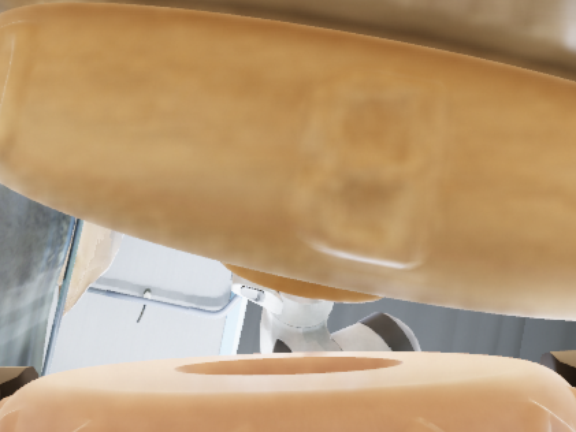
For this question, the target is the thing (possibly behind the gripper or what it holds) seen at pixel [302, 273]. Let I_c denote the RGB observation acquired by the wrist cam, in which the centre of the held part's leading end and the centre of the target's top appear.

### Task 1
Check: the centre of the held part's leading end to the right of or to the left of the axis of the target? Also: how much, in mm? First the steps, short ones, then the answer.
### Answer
Leading end at (288, 364), target at (302, 273)
Gap along the axis ≈ 13.0 mm
Pushed straight on, it lands at (305, 273)
Its miss has a component of 3.4 px to the right
Scale that way ≈ 6.99 px/mm
Offset = 3.4 / 6.99 = 0.5 mm
Answer: 0.5 mm right
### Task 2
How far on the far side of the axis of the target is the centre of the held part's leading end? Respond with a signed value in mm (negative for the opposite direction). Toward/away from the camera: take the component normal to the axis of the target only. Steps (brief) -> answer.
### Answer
Leading end at (288, 364), target at (302, 273)
Gap along the axis ≈ 13.0 mm
Pushed straight on, it lands at (305, 273)
Its miss has a component of 0.4 px further from the camera
Scale that way ≈ 1.76 px/mm
Offset = 0.4 / 1.76 = 0.2 mm
Answer: +0.2
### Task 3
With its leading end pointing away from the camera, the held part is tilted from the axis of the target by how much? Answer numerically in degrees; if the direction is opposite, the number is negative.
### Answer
+19
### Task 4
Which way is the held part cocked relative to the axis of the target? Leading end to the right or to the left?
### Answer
Left
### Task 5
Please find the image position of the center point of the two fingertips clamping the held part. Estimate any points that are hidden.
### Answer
(289, 398)
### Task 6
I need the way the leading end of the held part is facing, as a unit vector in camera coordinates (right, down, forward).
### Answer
[-0.03, -0.92, 0.38]
